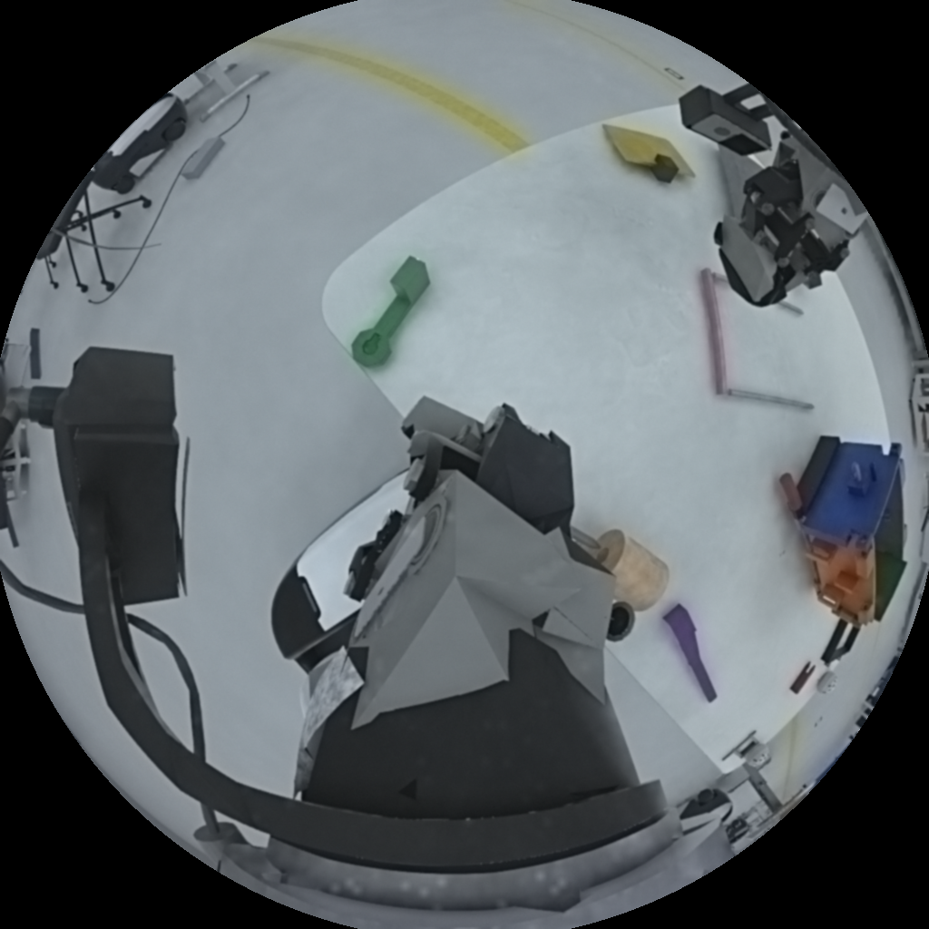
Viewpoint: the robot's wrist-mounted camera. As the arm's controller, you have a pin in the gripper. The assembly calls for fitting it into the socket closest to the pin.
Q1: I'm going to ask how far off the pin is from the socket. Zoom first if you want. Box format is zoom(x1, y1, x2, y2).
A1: zoom(530, 490, 630, 590)
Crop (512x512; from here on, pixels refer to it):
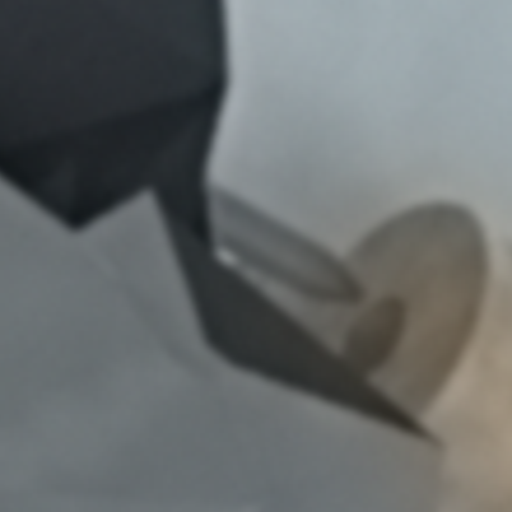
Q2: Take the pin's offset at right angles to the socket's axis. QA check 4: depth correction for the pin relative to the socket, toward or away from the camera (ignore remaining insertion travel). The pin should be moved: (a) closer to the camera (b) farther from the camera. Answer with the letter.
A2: a
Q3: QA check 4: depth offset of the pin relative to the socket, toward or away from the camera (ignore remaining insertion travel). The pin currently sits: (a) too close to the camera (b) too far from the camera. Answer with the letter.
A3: b
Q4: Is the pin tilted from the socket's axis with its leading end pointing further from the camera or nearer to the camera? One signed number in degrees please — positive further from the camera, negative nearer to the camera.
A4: 7
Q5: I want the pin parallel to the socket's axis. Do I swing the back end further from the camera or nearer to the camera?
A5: further
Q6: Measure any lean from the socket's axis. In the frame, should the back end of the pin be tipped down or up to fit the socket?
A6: up
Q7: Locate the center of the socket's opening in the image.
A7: (373, 338)
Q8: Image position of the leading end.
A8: (359, 297)
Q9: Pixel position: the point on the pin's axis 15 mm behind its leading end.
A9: (265, 244)
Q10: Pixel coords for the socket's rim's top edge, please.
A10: (399, 297)
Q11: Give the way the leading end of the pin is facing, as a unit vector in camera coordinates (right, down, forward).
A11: [0.85, 0.50, 0.16]
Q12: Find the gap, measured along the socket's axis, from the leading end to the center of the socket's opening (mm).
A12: 3.3
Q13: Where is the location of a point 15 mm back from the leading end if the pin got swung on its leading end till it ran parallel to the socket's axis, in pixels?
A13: (263, 233)
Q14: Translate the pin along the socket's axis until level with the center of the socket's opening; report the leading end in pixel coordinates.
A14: (380, 311)
